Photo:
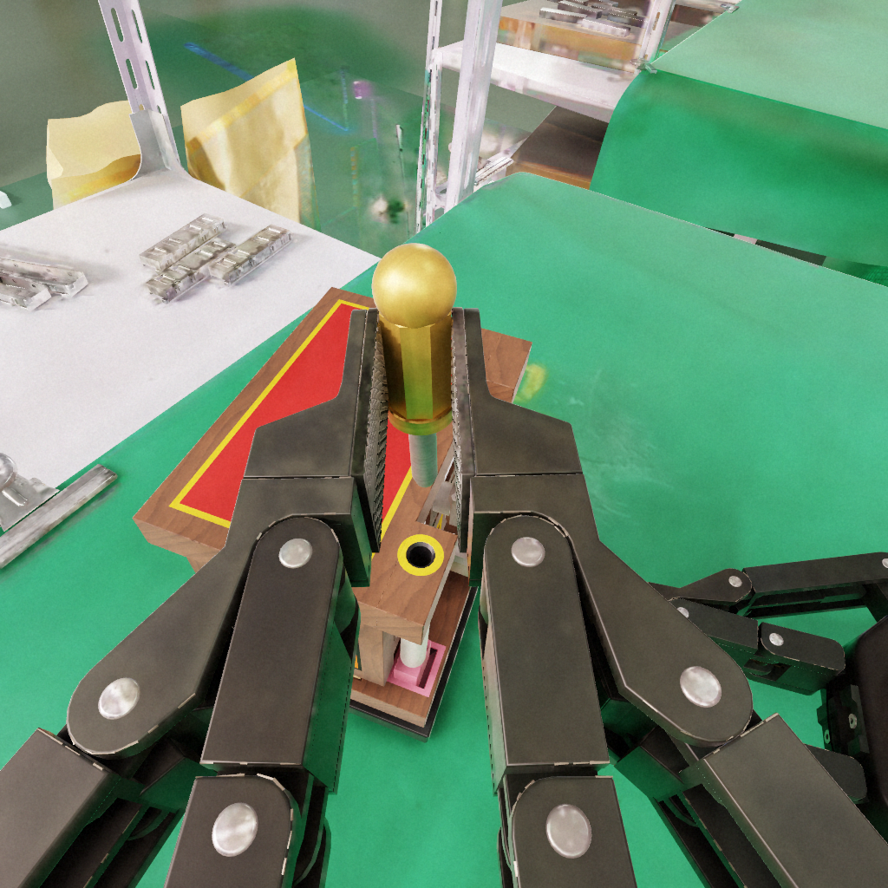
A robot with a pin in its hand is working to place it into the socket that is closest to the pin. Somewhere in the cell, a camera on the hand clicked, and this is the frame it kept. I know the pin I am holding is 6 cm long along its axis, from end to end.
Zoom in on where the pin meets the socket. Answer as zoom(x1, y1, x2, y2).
zoom(290, 320, 550, 580)
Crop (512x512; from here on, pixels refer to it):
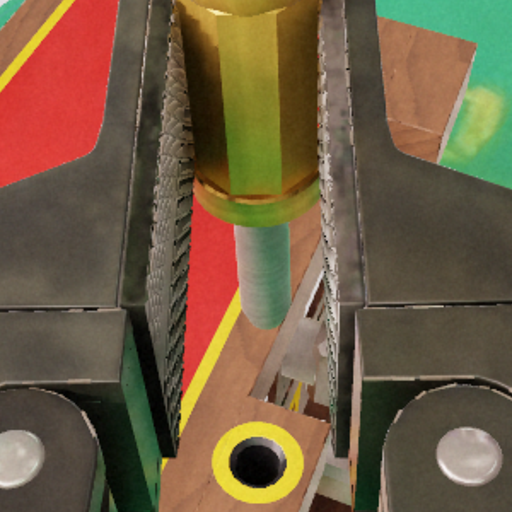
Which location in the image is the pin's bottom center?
[266, 317]
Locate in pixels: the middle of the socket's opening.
[257, 461]
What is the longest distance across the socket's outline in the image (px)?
51
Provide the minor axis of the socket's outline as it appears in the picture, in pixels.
45
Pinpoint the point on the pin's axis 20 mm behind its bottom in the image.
[260, 204]
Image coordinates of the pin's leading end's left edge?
[246, 316]
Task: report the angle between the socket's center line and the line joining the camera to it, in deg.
29
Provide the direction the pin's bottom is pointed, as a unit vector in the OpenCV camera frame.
[0.01, 0.65, 0.76]
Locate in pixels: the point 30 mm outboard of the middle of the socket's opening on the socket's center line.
[268, 340]
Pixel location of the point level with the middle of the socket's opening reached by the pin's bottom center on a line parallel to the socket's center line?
[255, 451]
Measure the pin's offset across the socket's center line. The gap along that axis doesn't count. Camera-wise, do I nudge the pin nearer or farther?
nearer
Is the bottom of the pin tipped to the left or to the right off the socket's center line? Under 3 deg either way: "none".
right
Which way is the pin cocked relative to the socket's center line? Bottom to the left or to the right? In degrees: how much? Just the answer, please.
5 deg right
